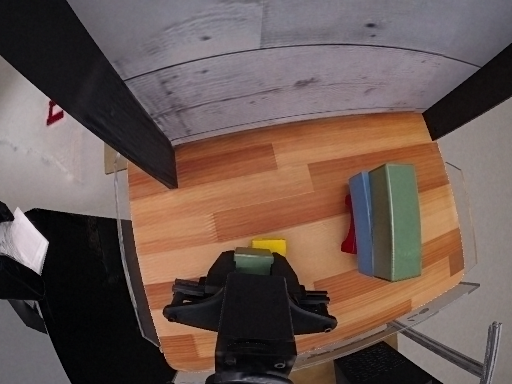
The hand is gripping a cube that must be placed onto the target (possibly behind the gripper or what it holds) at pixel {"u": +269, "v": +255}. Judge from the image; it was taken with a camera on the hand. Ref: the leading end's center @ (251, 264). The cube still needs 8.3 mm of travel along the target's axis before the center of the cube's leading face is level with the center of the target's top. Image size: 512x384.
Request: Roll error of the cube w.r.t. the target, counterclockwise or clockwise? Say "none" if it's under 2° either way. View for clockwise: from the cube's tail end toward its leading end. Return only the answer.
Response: clockwise

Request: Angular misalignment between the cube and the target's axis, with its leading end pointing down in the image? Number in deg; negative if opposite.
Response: -6.3

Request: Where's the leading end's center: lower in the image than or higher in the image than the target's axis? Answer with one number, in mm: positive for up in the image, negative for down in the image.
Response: -6.7

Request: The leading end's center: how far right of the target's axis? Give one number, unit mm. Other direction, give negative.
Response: -15.4

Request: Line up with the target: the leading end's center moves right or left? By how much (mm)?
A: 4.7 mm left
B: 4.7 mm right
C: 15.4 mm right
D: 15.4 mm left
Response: C

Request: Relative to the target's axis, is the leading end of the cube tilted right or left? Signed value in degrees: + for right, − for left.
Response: -0.2
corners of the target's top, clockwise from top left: (251, 239), (286, 238), (286, 271), (252, 272)
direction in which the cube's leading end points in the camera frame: [-0.03, 0.06, 1.00]
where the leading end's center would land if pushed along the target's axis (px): (251, 263)
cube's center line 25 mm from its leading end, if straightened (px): (252, 269)
